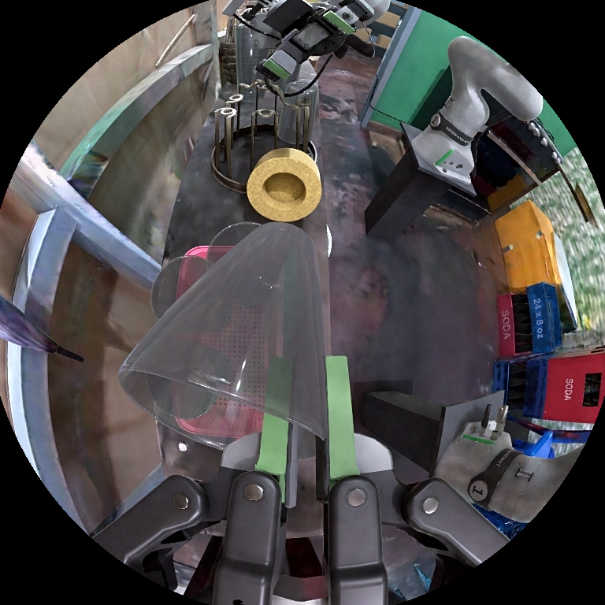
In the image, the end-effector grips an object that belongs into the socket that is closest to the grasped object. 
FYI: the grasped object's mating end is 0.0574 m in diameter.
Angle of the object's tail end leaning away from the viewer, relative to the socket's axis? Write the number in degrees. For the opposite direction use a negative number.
-16

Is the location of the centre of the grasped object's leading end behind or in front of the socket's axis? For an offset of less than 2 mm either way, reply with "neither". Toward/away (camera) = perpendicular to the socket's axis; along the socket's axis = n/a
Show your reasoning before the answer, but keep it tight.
Leading end at [279, 256], socket at [283, 192]
Gap along the axis ≈ 150.9 mm
Pushed straight in, it lands at [290, 175]
Its miss has a component of 17.9 px toward the viewer
Scale that way ≈ 0.68 px/mm
Offset = 17.9 / 0.68 = 26.3 mm
Answer: In front

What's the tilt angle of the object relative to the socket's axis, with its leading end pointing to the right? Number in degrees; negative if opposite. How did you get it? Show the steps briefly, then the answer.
Leading end at [279, 256]
50 mm back along its center line: [262, 299]
If it were straight, that would be at [273, 317]
The difference has a component of 12.6 px to the left
At about 1.81 px/mm, that's 12.6 / 1.81 = 7.0 mm
Its tail end leans asin(7.0 / 50) = 8° that way, so its leading end points to the right
Answer: 8

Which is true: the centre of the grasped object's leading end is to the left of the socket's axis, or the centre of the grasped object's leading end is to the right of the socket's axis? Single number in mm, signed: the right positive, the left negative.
5.1

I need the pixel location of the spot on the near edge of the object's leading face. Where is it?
[286, 222]

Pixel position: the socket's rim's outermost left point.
[261, 189]

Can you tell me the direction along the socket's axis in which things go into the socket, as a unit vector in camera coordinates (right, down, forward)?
[0.01, -0.83, 0.56]

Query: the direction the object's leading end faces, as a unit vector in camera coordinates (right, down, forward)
[0.10, -0.62, 0.78]
